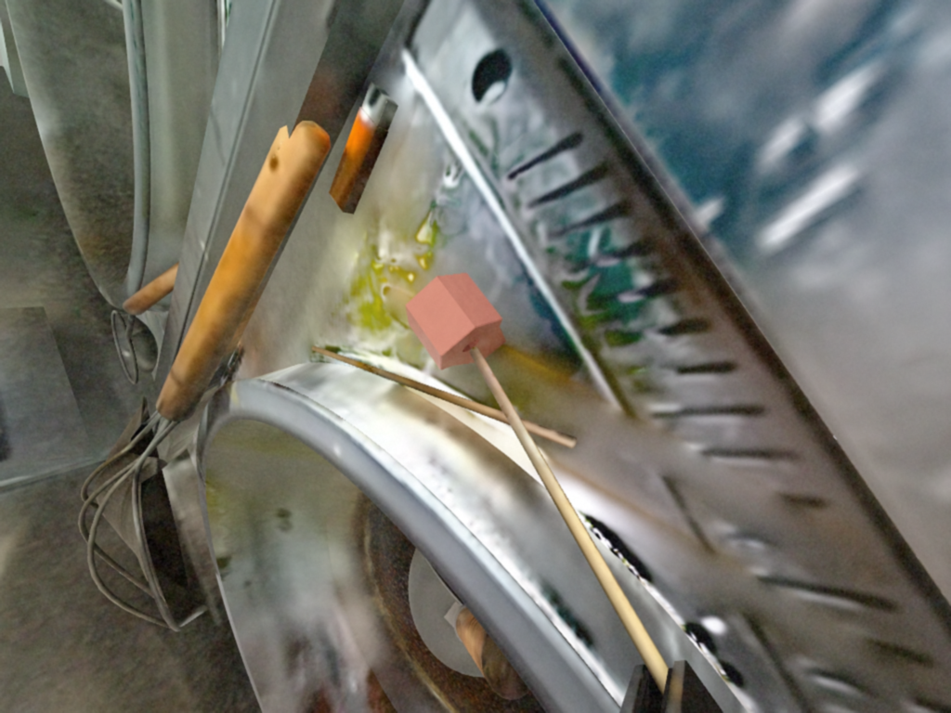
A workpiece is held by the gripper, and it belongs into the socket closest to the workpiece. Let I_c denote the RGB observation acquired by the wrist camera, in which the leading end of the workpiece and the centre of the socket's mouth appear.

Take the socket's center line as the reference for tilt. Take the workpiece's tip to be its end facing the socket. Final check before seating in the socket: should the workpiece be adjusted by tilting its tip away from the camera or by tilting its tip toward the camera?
It should be adjusted by tilting its tip 11° toward the camera.
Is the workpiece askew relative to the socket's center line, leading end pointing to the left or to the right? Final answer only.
right
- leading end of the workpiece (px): [473, 348]
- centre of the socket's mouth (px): [471, 345]
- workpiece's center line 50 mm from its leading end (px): [527, 442]
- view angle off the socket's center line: 74°
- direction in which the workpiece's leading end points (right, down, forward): [-0.45, -0.79, 0.41]
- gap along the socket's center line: 1.7 mm
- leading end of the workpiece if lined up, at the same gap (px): [473, 348]
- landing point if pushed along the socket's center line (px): [470, 345]
